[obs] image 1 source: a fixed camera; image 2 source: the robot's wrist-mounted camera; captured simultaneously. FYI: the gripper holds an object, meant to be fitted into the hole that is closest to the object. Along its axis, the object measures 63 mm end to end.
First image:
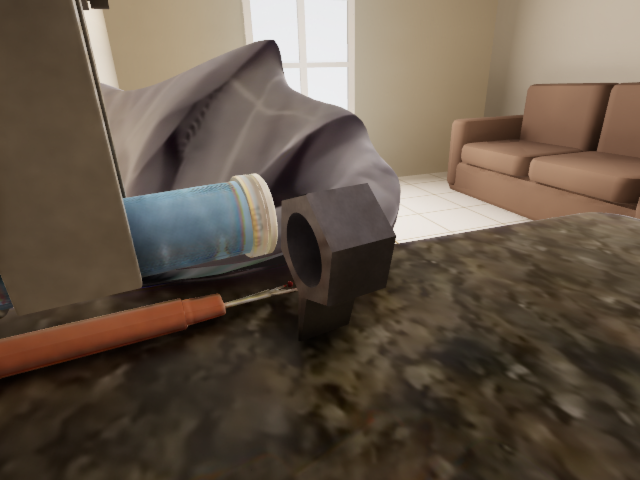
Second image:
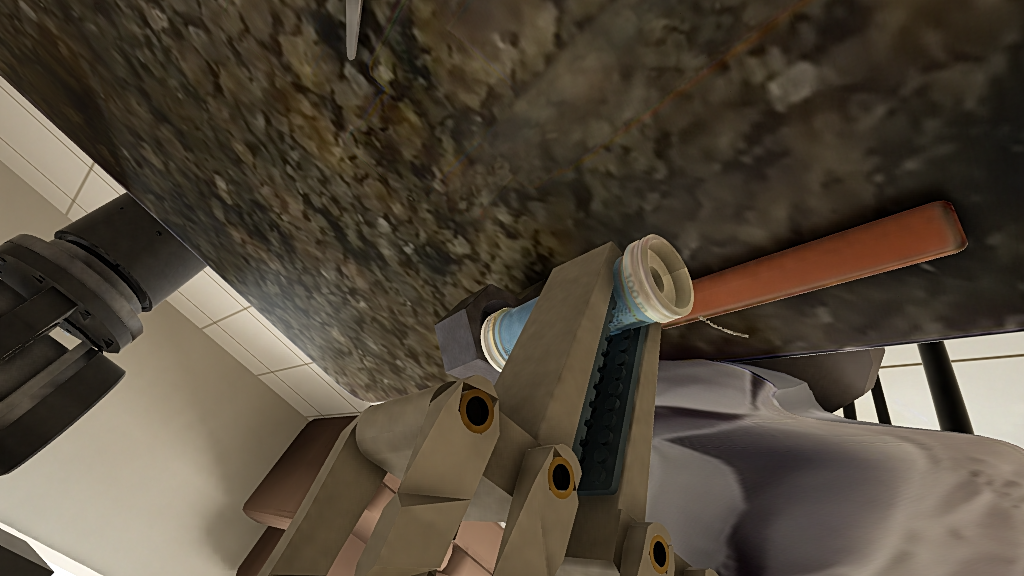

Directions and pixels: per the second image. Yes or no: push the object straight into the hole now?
No. Move the object 5 mm toward the top of the picture and 14 mm away from the viewer. Then guide it straight in.
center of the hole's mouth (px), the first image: [302, 250]
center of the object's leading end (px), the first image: [263, 213]
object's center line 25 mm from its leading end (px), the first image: [158, 233]
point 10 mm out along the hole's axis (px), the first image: [270, 258]
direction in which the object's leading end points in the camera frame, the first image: [0.88, -0.21, 0.43]
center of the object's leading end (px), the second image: [504, 343]
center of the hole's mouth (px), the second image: [504, 328]
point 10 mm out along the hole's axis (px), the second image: [522, 320]
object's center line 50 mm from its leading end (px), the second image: [632, 290]
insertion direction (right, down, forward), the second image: [-0.64, 0.35, 0.69]
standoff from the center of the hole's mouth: 12 mm
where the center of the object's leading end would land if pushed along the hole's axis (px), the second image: [482, 352]
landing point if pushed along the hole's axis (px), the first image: [305, 205]
